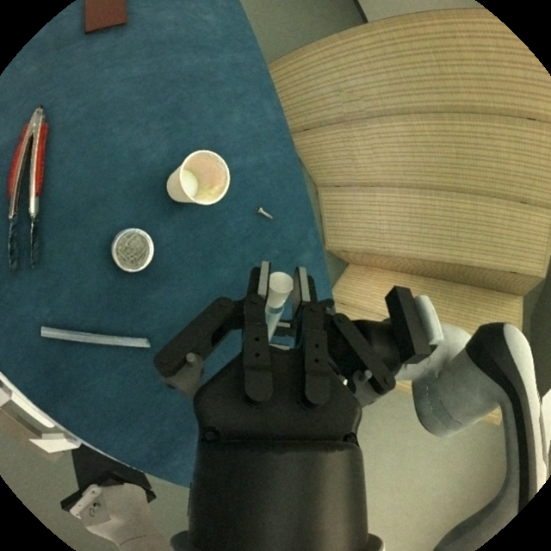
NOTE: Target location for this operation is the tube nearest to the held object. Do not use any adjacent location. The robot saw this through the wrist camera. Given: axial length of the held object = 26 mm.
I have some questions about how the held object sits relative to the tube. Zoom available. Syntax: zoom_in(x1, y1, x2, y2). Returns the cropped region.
zoom_in(220, 250, 320, 350)
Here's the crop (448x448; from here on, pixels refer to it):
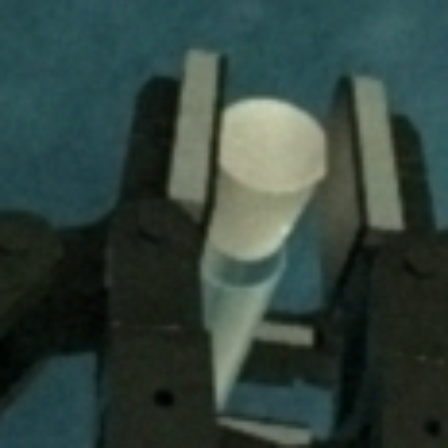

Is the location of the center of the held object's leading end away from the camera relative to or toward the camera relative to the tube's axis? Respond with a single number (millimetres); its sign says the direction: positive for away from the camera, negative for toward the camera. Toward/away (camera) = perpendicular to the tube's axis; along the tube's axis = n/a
-6

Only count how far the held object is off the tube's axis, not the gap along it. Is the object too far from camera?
No

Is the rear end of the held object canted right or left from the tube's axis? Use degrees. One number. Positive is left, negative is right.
1

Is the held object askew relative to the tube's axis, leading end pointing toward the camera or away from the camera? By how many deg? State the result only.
Away, 2°
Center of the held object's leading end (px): (243, 228)
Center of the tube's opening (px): (236, 247)
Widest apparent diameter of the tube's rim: 91 px
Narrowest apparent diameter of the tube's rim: 72 px
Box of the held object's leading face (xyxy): [203, 195, 282, 262]
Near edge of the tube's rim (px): (224, 282)
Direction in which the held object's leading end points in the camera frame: [-0.18, 0.65, 0.74]
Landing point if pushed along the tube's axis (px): (228, 271)
